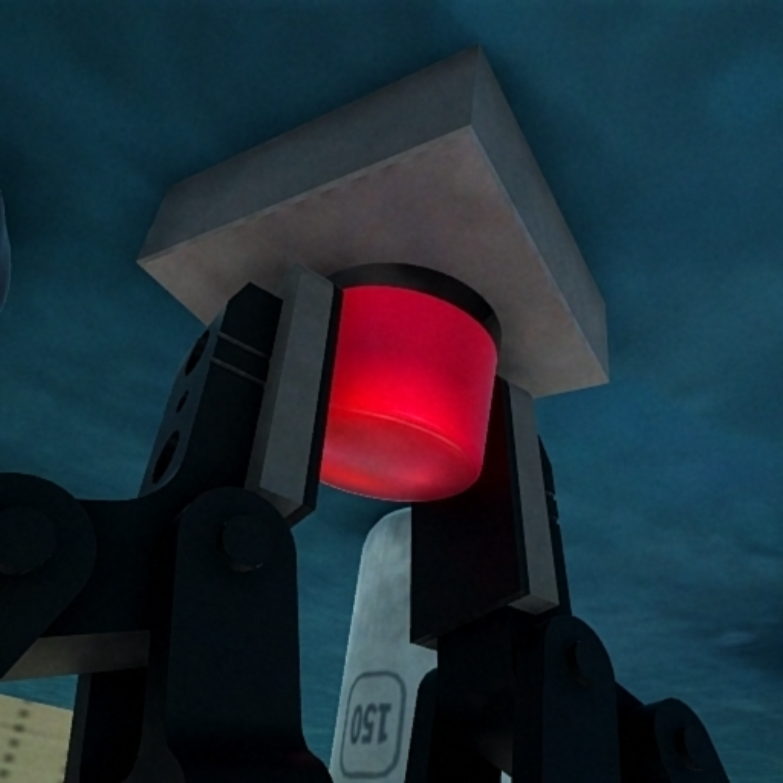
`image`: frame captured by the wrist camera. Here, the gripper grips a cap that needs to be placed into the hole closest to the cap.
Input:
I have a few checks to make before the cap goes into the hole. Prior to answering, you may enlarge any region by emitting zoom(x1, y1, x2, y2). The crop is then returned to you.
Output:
zoom(250, 160, 690, 600)
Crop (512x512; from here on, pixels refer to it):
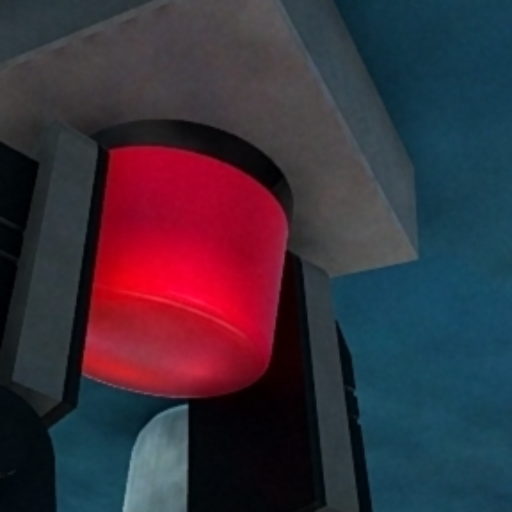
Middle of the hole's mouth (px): [174, 204]
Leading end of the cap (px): [172, 219]
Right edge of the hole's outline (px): [291, 221]
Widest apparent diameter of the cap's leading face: 231 px
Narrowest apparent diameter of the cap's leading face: 125 px
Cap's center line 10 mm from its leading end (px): [158, 286]
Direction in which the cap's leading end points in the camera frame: [0.18, -0.86, 0.48]
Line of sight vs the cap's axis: 58 degrees
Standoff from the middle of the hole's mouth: 0.0045 m
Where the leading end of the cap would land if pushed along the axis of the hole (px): [176, 192]
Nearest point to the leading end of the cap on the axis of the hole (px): [170, 230]
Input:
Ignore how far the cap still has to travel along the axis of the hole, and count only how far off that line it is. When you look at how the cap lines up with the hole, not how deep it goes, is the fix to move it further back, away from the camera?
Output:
Yes
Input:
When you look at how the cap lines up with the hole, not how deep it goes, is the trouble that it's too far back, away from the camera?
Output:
No
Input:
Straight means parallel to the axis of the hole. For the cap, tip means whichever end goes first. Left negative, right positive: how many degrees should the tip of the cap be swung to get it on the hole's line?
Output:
-3°
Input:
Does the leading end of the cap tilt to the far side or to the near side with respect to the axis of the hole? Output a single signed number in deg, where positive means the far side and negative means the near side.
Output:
-6
